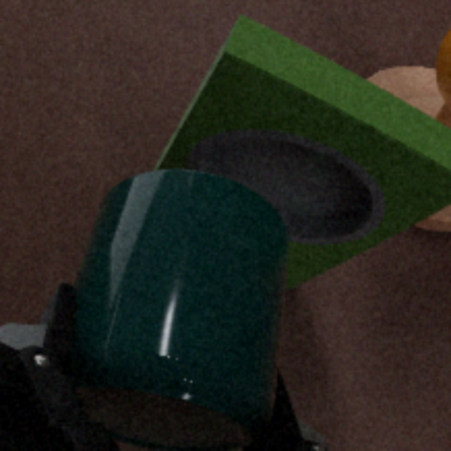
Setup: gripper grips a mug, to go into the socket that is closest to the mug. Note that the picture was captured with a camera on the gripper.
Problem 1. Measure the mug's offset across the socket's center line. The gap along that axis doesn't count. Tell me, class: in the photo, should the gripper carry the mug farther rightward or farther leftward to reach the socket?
It should carry it farther rightward.
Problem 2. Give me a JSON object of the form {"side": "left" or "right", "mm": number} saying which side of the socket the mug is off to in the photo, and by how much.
{"side": "left", "mm": 29}
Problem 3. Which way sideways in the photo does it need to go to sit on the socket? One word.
right
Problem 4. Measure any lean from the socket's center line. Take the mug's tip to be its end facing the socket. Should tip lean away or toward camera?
toward
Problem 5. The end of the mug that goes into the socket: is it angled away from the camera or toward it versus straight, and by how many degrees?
Away from the camera, 14°
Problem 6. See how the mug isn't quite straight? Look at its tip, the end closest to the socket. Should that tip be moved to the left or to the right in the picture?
Right
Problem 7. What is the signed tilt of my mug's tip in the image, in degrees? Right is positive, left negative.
-8°
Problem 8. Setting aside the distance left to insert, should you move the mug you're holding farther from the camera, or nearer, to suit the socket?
Farther
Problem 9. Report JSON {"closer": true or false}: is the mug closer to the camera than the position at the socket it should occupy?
{"closer": true}
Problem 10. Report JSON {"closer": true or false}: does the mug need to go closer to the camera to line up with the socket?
{"closer": false}
